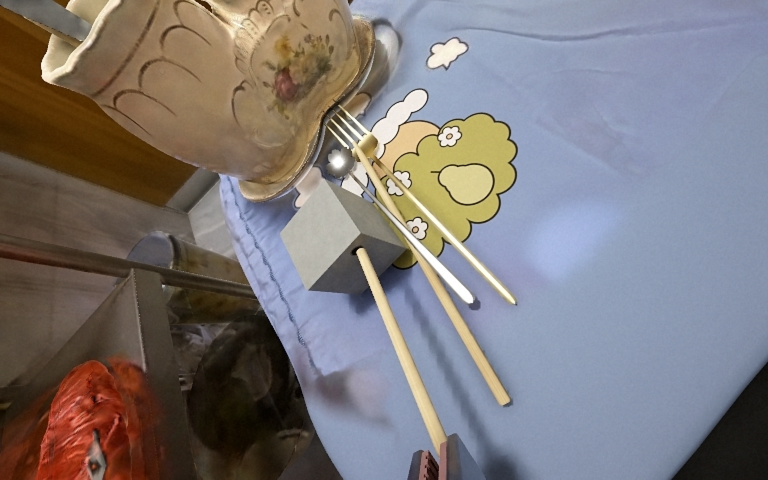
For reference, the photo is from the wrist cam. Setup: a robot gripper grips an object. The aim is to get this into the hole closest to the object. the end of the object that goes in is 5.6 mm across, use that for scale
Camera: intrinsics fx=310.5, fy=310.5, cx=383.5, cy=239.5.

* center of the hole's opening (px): (357, 250)
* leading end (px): (360, 250)
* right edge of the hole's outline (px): (362, 247)
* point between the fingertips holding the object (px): (448, 472)
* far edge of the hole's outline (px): (358, 253)
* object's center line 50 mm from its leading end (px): (394, 331)
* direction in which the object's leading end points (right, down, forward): [-0.37, -0.76, 0.53]
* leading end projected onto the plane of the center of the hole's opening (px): (357, 246)
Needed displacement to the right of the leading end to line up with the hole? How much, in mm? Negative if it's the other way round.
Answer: -2
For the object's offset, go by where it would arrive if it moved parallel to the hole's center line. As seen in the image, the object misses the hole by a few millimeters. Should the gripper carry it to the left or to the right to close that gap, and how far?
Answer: To the left, 2 mm
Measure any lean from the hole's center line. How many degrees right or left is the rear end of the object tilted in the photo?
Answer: 9° left.
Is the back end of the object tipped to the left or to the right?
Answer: left
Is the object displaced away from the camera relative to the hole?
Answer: No
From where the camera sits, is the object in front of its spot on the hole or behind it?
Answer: in front
